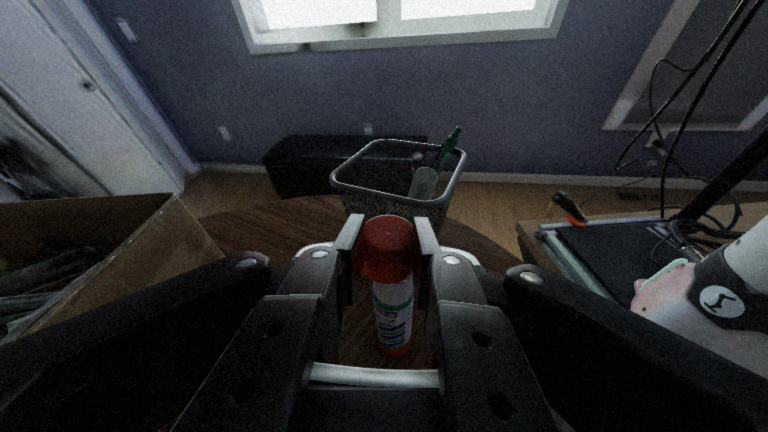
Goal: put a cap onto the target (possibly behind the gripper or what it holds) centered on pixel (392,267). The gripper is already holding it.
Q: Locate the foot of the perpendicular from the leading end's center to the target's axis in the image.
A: [391, 253]

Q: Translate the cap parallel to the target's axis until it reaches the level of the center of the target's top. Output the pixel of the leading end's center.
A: [388, 276]

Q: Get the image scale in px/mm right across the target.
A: 1.8

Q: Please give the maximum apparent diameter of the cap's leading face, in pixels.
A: 51 px

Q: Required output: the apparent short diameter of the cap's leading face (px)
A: 41 px

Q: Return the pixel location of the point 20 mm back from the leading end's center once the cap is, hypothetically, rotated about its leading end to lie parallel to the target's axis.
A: [385, 234]

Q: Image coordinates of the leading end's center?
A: [387, 262]

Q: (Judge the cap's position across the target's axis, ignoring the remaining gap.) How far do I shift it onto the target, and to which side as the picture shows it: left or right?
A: 2.5 mm to the right

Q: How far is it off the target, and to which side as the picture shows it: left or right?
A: 2.5 mm to the left

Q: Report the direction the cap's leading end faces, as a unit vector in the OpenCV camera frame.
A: [-0.02, 0.76, 0.65]

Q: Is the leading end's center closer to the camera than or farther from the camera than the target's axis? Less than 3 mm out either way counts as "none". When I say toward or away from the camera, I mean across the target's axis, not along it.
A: closer

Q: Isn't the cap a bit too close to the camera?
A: Yes

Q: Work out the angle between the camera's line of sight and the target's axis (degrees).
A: 37°
